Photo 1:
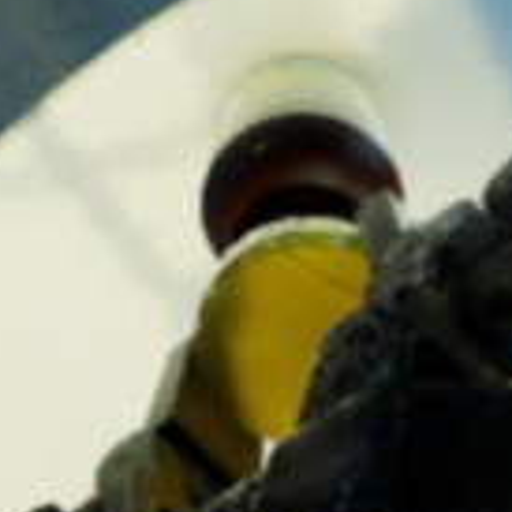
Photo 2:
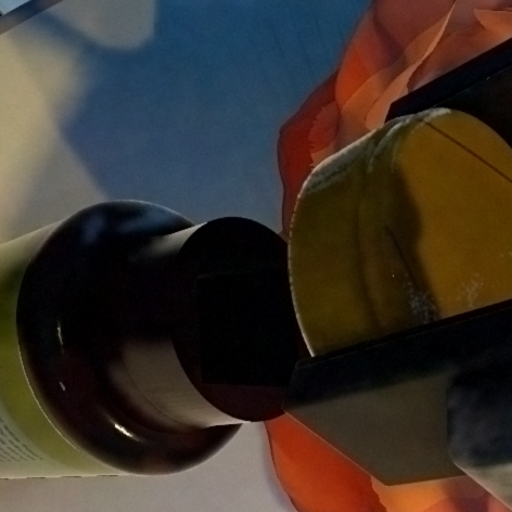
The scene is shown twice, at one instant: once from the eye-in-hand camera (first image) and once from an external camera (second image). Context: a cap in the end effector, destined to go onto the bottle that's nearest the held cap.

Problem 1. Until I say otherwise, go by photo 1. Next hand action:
Tilt the cap's rear end 6° away from the camera, pivoting on its leading end. Then guide it straight on.
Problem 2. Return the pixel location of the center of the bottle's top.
x=304, y=254
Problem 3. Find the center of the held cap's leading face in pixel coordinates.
x=310, y=318
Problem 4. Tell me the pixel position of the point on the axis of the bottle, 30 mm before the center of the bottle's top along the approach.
x=307, y=316
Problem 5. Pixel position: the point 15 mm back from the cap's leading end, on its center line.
x=313, y=349
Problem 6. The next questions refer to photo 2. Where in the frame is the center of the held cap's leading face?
x=394, y=294
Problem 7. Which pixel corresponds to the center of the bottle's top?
x=251, y=321
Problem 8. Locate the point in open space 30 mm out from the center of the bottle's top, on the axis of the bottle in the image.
x=391, y=292
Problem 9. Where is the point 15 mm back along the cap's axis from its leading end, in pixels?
x=480, y=264
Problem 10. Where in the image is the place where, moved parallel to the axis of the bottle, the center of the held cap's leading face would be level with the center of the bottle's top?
x=253, y=322
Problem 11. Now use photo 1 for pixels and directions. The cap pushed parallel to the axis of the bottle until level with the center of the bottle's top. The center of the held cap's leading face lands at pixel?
x=307, y=256
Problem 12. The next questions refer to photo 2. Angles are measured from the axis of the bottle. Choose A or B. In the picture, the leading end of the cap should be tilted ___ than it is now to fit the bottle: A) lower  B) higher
B
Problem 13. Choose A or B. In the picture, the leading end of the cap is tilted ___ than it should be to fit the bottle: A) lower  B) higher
A
